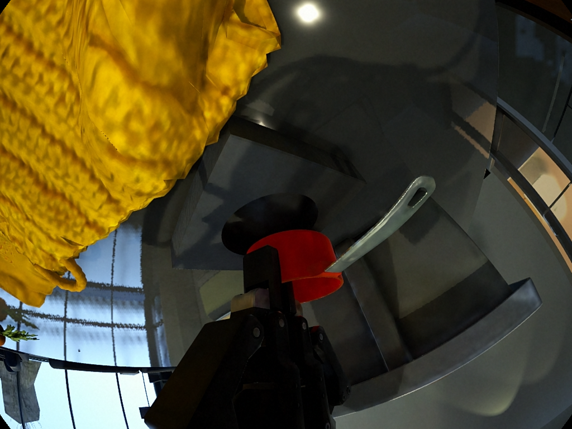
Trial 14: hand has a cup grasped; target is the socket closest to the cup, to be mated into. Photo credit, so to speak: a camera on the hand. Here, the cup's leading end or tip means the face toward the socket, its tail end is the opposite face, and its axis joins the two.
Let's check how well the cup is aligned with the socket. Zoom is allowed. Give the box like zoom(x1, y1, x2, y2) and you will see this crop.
zoom(170, 140, 350, 320)
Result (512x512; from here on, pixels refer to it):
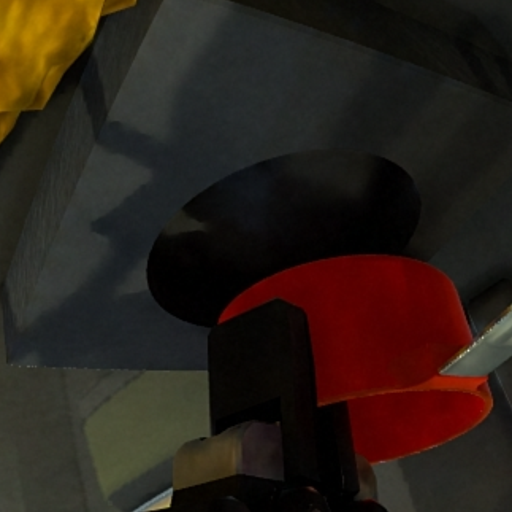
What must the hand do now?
Tilt the cup's tail end 10° right, pivoting on its leading end. Move the cup 5 mm left and 23 mm toward the camera. Then push it straight in.
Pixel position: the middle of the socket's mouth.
(288, 251)
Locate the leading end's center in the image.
(335, 312)
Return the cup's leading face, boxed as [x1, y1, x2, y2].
[217, 250, 451, 360]
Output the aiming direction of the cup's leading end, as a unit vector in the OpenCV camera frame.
[-0.16, -0.81, 0.56]
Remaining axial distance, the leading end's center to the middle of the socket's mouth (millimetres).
7 mm
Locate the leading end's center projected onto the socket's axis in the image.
(297, 277)
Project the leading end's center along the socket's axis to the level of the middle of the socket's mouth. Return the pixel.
(326, 289)
